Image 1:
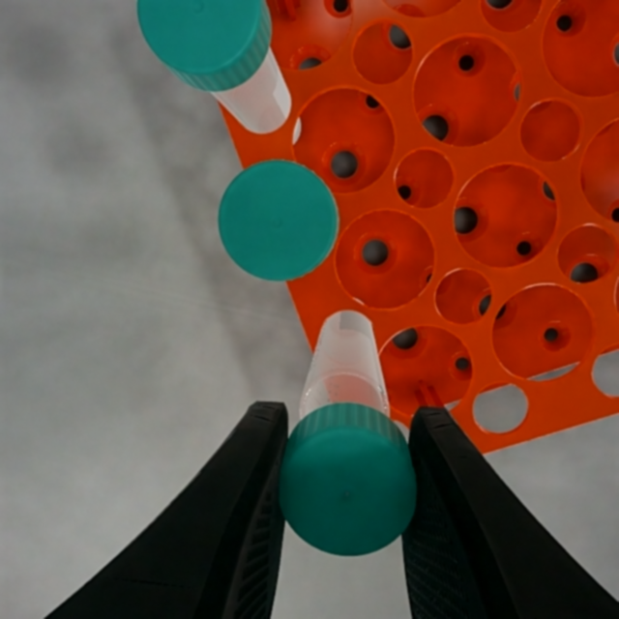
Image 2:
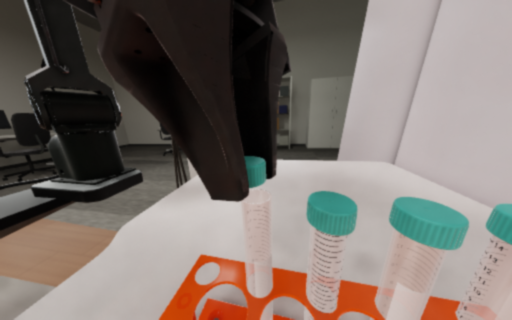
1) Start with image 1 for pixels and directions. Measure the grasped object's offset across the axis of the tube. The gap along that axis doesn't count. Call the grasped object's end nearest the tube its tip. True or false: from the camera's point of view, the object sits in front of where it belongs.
False
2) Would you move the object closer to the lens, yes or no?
Yes
